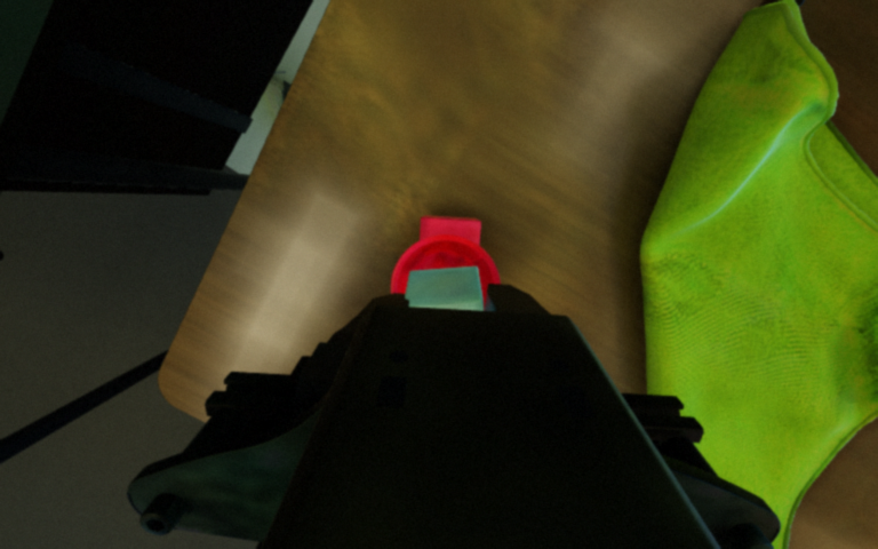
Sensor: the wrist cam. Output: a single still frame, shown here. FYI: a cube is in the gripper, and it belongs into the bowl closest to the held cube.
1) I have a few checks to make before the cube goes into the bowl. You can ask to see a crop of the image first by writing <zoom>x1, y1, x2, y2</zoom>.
<zoom>350, 210, 540, 400</zoom>
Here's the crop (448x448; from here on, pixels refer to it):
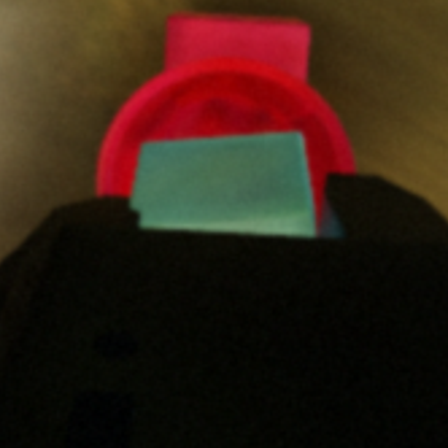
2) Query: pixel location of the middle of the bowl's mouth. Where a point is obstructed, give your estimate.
[225, 187]
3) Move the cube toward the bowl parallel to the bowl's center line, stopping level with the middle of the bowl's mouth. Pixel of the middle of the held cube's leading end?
[226, 163]
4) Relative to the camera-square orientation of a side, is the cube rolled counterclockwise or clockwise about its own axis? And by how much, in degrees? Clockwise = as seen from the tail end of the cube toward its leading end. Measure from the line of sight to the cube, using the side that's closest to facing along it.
Counterclockwise, 5°
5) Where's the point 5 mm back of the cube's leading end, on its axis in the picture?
[227, 223]
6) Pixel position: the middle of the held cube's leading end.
[227, 205]
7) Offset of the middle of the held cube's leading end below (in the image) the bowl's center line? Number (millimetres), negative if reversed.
-4.3
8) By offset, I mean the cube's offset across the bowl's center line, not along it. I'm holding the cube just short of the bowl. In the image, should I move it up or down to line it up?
down
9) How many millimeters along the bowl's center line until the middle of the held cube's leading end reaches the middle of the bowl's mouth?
Can't tell exactly when looking along the axis: roughly 21 to 38 mm. A look from the side would settle it.
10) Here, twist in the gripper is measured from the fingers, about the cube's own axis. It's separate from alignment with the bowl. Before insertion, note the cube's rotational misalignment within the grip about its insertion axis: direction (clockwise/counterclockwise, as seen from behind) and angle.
Counterclockwise, 8°
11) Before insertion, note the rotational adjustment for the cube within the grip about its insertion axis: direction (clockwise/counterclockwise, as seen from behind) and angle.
Clockwise, 8°
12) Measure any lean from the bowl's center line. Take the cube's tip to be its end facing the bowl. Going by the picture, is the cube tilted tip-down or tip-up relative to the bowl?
tip-up
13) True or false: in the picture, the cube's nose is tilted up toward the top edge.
True
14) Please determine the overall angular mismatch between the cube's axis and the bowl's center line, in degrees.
17°
